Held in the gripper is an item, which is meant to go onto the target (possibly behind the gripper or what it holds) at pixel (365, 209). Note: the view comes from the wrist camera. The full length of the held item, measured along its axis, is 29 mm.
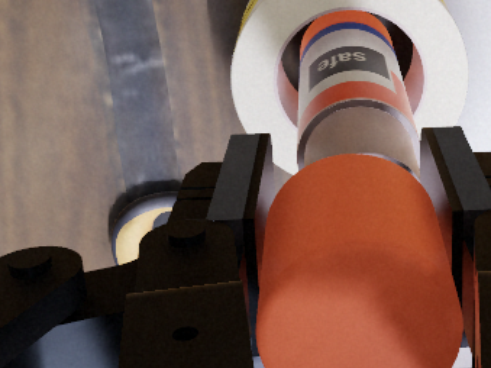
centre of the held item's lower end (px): [351, 233]
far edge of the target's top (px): [371, 262]
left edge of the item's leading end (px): [266, 242]
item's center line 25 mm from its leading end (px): [359, 321]
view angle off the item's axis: 27°
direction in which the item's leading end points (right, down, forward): [-0.05, -0.34, 0.94]
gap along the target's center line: 30 mm
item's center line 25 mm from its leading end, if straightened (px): [360, 327]
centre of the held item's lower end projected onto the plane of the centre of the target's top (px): [345, 153]
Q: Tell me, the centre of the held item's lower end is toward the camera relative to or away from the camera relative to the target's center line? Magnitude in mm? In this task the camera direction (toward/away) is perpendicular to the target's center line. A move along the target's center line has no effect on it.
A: toward, 12 mm
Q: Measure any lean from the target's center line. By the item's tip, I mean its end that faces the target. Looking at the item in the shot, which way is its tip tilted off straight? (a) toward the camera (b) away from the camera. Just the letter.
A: b
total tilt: 2°
